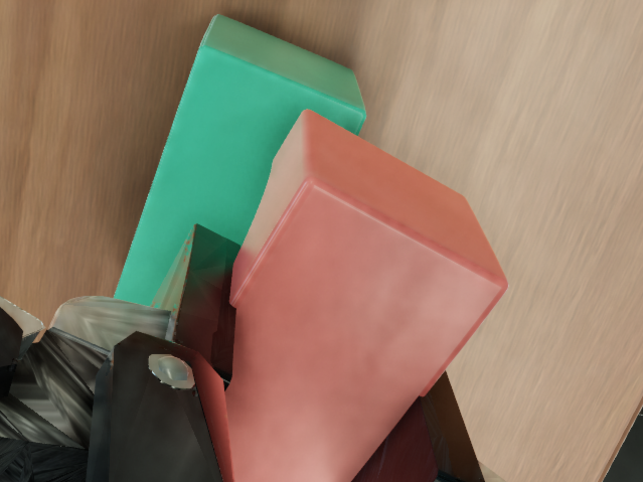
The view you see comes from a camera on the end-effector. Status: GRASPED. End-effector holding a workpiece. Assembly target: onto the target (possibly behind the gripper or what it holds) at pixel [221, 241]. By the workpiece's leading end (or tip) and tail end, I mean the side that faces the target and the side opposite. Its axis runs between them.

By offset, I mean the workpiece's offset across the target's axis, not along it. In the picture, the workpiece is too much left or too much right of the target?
Too much right
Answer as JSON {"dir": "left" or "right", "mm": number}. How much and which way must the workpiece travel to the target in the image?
{"dir": "left", "mm": 11.9}
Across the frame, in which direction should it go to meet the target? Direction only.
left
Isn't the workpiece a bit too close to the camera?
No
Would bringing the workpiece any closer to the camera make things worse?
No
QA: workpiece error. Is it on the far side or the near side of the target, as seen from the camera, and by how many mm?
Far side, 5.7 mm
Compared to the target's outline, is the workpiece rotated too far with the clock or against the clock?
with
